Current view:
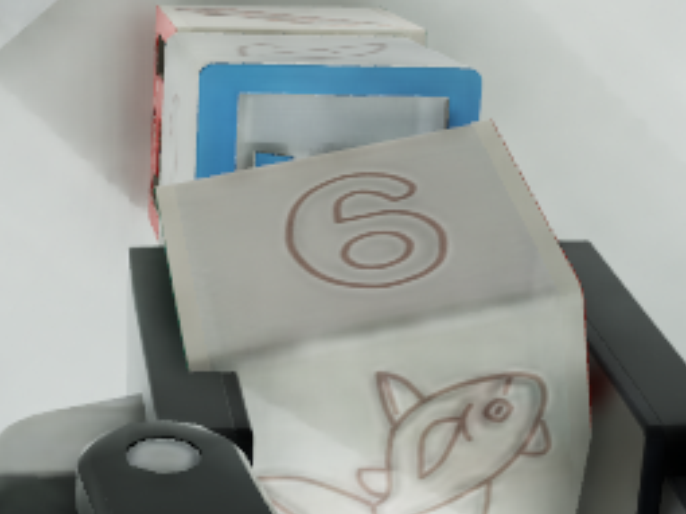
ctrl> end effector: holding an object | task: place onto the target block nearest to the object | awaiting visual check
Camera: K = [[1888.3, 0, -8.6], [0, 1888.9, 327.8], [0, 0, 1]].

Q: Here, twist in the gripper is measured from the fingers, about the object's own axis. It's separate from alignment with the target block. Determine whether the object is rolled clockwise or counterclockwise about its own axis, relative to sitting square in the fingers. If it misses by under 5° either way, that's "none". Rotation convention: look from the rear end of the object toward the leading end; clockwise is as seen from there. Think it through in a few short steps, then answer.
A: Across its leading end, its midline runs from x=180, y=320 to x=502, y=257
Square in the fingers, that would run from x=178, y=293 to x=501, y=285
So it's rolled about 11° counterclockwise
Final answer: Counterclockwise
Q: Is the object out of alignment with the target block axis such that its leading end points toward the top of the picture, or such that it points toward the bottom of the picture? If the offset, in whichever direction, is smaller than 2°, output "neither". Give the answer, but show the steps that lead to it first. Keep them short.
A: Leading end at x=339, y=289
20 mm back along its center line: x=381, y=412
If it were straight, that would be at x=386, y=348
The difference has a component of 66.9 px toward the bottom of the picture
At about 11.56 px/mm, that's 66.9 / 11.56 = 5.8 mm
Its rear end leans asin(5.8 / 20) = 17° that way, so its leading end points toward the top of the picture
Final answer: Up
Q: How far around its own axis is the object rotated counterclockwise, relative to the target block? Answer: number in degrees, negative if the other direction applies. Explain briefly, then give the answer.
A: Across its leading end, its midline runs from x=180, y=320 to x=502, y=257
Matched to the target block, that would run from x=178, y=287 to x=500, y=291
So it's rolled about 14° counterclockwise
Final answer: +14
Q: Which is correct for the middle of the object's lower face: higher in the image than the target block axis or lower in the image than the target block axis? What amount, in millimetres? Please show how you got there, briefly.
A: Leading end at x=339, y=289, target block at x=333, y=203
Gap along the axis ≈ 26.5 mm
Pushed straight on, it lands at x=291, y=228
Its miss has a component of 25.2 px toward the bottom of the picture
Scale that way ≈ 9.27 px/mm
Offset = 25.2 / 9.27 = 2.7 mm
Final answer: 2.7 mm lower
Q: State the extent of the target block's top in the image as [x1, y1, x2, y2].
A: [185, 62, 487, 339]
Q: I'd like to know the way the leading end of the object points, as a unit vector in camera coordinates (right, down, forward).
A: [-0.02, -0.53, 0.85]
